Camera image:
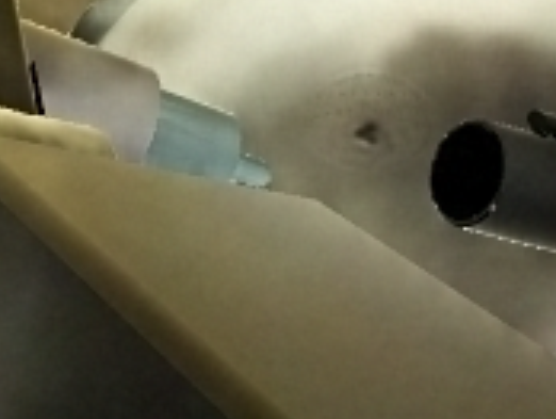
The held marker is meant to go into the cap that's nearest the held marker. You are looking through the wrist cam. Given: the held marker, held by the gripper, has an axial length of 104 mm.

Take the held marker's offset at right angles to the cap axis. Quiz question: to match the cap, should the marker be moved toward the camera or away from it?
Away from it

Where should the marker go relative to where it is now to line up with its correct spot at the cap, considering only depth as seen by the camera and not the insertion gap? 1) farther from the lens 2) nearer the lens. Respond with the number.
1

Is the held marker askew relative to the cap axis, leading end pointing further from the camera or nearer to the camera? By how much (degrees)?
nearer, 5.9 deg

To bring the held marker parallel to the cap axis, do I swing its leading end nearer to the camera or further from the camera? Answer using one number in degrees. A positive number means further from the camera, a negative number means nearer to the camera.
5.9

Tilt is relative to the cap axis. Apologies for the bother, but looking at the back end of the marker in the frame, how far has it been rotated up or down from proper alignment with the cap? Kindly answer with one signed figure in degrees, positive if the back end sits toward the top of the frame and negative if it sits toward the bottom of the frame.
+5.4°

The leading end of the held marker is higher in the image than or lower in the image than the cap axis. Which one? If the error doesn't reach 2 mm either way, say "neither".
lower

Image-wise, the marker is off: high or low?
Low

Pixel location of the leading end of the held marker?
[269, 177]

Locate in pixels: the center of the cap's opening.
[466, 172]

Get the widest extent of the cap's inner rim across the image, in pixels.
97 px

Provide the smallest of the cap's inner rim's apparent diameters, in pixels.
67 px

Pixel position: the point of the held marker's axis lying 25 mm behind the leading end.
[50, 100]

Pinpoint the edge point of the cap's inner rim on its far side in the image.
[434, 164]

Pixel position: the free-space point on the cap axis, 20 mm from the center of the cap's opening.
[327, 136]

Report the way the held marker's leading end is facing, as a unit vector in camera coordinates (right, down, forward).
[0.85, 0.33, 0.41]

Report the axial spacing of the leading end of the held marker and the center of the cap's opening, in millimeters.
27.8 mm

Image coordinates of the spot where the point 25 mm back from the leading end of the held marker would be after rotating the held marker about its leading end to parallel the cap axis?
[54, 127]

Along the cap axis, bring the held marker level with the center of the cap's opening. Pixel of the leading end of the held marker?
[470, 223]

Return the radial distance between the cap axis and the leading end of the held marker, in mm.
5.9 mm
